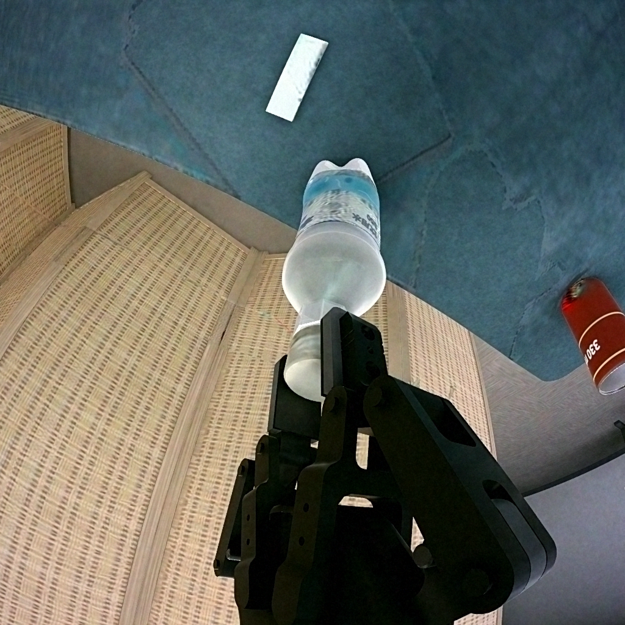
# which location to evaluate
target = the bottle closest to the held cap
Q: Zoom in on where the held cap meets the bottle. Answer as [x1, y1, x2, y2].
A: [240, 300, 360, 420]
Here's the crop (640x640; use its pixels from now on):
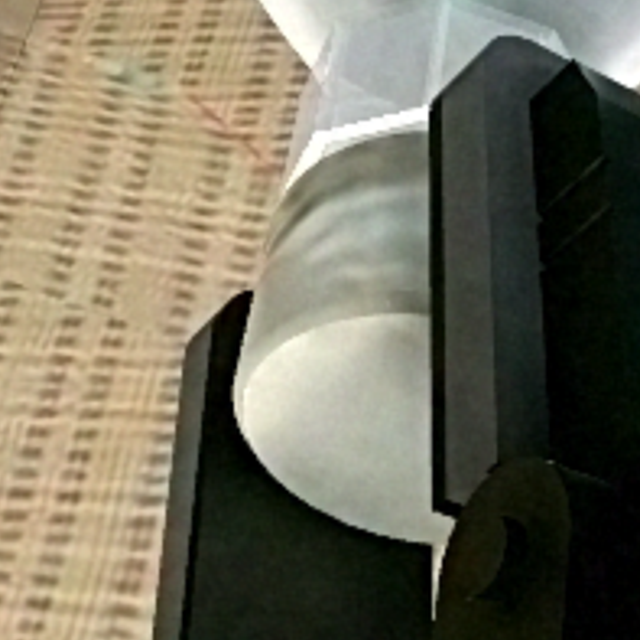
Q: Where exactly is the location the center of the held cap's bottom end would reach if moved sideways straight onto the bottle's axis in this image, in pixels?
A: (426, 263)
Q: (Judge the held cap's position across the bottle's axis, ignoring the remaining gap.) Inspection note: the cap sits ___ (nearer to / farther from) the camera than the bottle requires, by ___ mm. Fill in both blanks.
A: Farther from, 1 mm
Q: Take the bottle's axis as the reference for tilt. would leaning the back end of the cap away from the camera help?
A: yes
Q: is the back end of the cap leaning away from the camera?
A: no
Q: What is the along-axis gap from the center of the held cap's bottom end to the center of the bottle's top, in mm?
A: 5
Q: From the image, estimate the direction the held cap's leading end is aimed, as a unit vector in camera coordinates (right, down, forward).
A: [0.14, -0.65, 0.75]
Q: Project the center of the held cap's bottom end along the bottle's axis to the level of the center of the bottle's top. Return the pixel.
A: (461, 225)
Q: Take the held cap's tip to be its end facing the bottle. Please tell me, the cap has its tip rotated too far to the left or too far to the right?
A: Too far to the right.
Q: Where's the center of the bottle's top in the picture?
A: (432, 215)
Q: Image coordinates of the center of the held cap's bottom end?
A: (456, 273)
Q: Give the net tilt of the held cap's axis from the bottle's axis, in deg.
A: 5
